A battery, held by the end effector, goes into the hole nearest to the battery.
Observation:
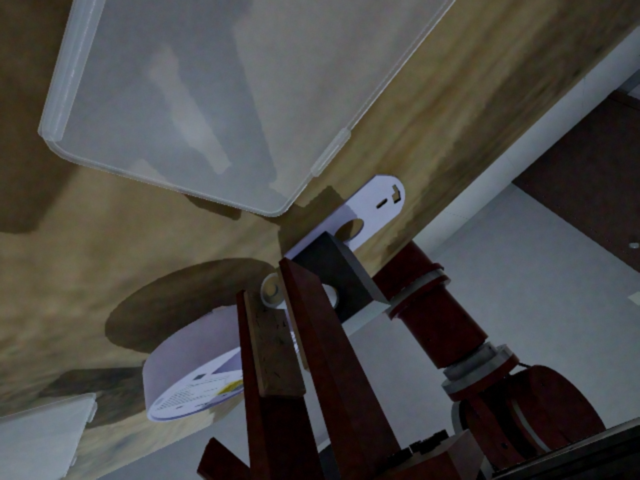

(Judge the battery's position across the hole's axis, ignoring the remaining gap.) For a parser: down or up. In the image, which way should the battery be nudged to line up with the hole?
down

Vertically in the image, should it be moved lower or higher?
Lower

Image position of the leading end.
(328, 298)

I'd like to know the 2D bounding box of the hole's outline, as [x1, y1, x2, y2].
[319, 290, 343, 318]

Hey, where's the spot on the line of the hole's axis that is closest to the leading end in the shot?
(327, 303)

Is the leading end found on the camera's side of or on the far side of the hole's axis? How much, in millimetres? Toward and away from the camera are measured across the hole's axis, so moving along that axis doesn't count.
0.4 mm to the far side

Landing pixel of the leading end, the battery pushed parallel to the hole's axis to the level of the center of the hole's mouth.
(331, 299)

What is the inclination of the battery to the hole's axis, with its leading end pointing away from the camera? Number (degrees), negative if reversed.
-1.5

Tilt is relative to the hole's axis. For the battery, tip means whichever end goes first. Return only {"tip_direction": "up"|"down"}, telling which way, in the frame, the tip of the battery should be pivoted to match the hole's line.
{"tip_direction": "down"}

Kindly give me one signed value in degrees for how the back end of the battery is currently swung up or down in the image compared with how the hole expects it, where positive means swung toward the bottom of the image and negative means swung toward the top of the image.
+1.6°

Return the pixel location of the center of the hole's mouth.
(331, 304)

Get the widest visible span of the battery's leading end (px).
26

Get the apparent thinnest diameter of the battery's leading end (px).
22
